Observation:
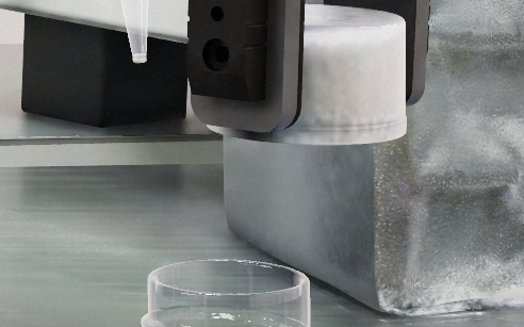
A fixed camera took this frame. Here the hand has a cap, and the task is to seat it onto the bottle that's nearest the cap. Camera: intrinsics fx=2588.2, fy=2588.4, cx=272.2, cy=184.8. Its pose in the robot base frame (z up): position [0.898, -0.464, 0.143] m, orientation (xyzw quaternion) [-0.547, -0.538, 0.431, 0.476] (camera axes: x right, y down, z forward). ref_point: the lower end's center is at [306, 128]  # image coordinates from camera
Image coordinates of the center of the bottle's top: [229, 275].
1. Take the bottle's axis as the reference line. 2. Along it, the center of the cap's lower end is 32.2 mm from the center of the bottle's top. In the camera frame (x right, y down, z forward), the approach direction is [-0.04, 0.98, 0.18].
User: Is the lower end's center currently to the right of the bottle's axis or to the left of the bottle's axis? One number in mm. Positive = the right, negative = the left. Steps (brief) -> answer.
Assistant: Lower end at [306, 128], bottle at [229, 275]
Gap along the axis ≈ 32.2 mm
Pushed straight on, it lands at [299, 283]
Its miss has a component of 70.4 px to the right
Scale that way ≈ 4.84 px/mm
Offset = 70.4 / 4.84 = 14.5 mm
Final answer: 14.5
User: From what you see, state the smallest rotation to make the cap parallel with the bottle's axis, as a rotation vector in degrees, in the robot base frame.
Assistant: [-1, 0, 0]
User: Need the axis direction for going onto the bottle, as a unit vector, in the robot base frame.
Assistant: [0.00, 0.00, -1.00]
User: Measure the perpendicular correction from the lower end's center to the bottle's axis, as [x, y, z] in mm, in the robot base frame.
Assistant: [-5.3, -14.3, 0.0]
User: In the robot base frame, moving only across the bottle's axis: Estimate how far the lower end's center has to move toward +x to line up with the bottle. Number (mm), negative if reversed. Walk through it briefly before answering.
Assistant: Move to the right ≈ -14.5 mm, along [0.06, 1.00, 0.00]
Move further from the camera ≈ 4.5 mm, along [-1.00, 0.06, 0.00]
x: -14.5 × 0.06 + 4.5 × -1.0 = -5.4 mm
Final answer: -5.4
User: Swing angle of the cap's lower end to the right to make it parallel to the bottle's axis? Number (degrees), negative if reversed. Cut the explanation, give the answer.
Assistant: -1
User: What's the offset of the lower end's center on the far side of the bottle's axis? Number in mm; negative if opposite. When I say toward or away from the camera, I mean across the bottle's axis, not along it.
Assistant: -4.5
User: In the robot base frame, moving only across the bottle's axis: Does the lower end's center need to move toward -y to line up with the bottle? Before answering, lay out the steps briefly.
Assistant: Move to the right ≈ -14.5 mm, along [0.06, 1.00, 0.00]
Move further from the camera ≈ 4.5 mm, along [-1.00, 0.06, 0.00]
y: -14.5 × 1.0 + 4.5 × 0.06 = -14.2 mm
Final answer: Yes
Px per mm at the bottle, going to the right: 4.8
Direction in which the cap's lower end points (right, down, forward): [-0.03, 0.98, 0.18]
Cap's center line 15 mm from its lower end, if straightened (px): [309, 55]
